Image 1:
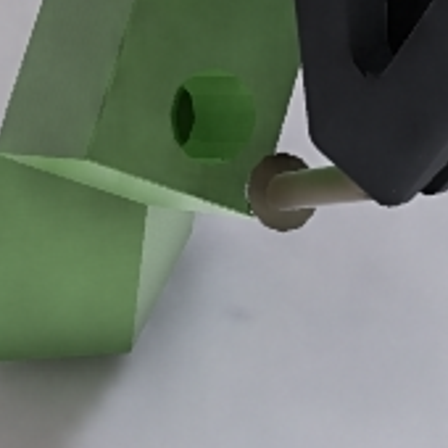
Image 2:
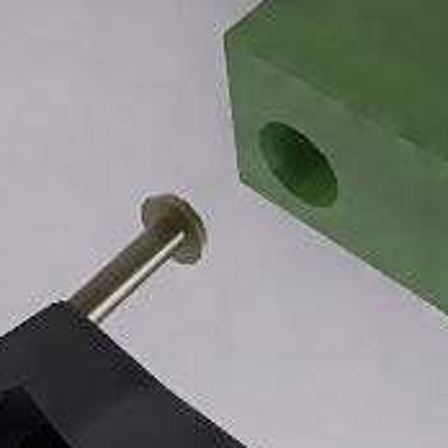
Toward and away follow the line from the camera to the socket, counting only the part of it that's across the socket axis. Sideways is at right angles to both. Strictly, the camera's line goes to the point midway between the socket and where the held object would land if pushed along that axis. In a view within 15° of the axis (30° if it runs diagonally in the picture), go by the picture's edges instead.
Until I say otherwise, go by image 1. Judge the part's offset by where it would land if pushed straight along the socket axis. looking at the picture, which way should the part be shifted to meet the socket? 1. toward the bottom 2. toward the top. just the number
2
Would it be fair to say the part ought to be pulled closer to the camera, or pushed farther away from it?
pulled
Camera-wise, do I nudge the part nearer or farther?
nearer
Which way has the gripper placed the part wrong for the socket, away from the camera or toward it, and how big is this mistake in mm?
Away from the camera, 2.7 mm.
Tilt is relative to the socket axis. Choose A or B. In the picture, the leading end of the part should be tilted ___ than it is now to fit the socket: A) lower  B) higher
B
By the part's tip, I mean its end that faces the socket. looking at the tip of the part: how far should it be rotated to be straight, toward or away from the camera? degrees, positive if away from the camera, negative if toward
-4.6°
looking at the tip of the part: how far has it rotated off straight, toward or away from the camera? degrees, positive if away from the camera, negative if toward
+4.6°
